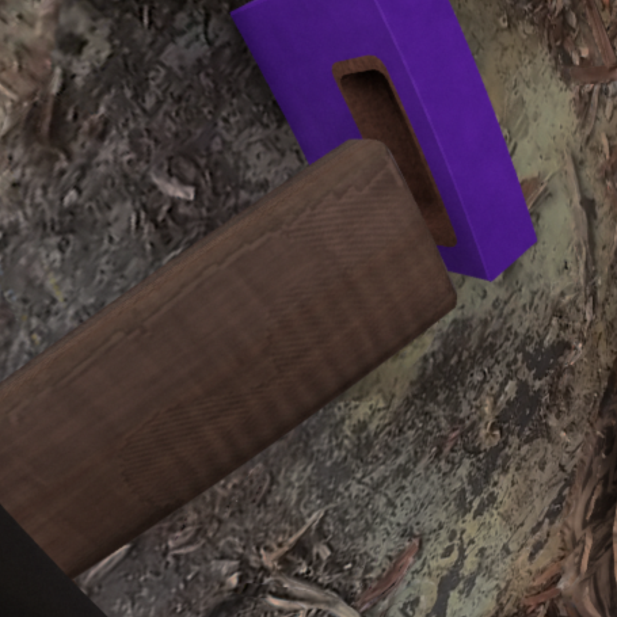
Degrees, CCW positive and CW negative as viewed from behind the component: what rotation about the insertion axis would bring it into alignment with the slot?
-2°
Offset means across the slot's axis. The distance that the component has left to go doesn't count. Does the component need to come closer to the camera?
No.
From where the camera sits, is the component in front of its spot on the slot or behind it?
in front
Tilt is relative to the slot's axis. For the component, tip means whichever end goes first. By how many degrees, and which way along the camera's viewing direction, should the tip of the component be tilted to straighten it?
7° away from the camera
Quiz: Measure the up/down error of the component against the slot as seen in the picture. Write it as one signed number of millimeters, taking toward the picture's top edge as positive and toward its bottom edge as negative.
-15.9 mm
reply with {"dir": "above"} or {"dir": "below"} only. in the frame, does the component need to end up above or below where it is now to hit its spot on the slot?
{"dir": "above"}
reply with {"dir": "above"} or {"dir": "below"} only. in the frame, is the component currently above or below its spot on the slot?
{"dir": "below"}
